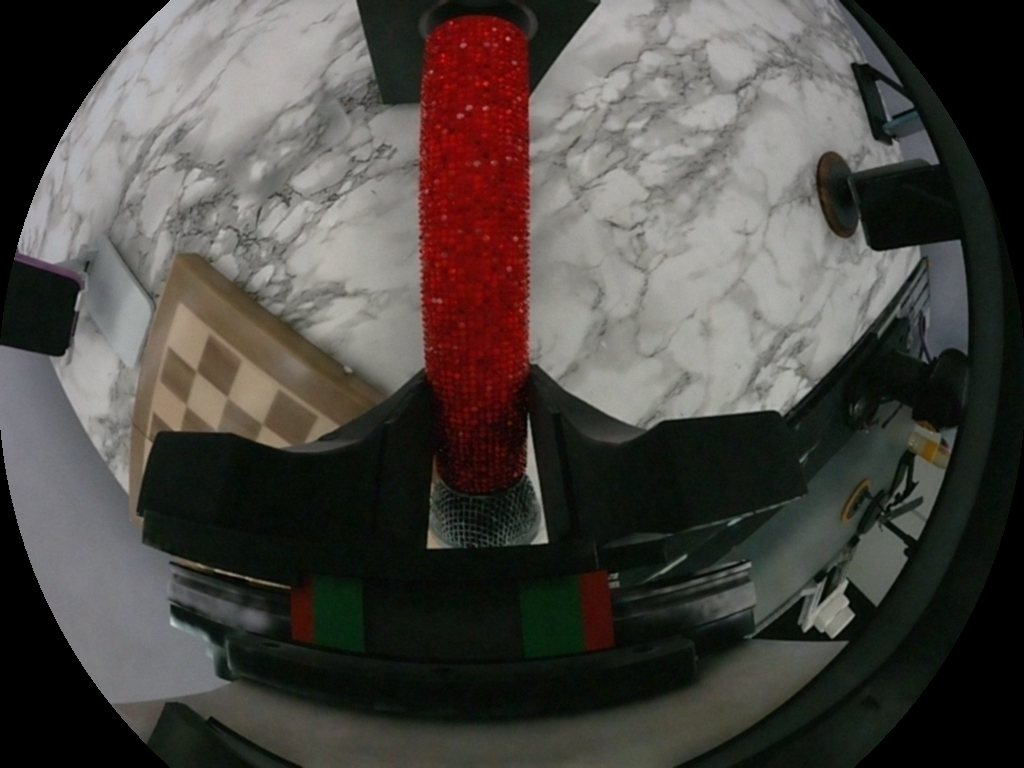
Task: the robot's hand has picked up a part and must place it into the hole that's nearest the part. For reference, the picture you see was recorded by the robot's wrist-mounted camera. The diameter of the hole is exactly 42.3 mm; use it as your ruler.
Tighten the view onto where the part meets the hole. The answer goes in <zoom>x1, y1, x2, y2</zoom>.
<zoom>220, 0, 680, 460</zoom>
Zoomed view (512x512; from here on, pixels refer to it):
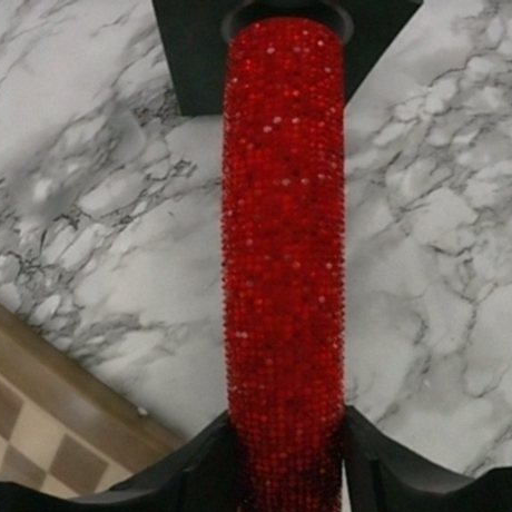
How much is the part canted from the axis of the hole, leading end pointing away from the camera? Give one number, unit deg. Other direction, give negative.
-1
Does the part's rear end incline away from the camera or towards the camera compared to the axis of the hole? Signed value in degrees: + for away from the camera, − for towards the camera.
1
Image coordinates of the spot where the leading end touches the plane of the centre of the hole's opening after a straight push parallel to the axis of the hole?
(286, 27)
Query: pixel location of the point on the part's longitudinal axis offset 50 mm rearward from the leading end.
(283, 162)
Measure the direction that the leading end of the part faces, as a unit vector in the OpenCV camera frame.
[0.00, -0.94, -0.34]
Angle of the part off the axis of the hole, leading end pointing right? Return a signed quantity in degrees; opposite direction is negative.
0
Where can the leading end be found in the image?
(285, 44)
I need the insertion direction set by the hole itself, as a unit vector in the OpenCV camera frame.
[0.00, -0.94, -0.33]
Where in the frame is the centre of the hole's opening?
(287, 30)
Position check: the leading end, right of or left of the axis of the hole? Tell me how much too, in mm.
left, 0.3 mm
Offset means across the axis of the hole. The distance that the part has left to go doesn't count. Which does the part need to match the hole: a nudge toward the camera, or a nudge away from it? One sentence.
It needs a nudge away from the camera.
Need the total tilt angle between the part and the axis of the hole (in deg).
1 degree
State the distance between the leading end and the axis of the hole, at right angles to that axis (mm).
2.1 mm
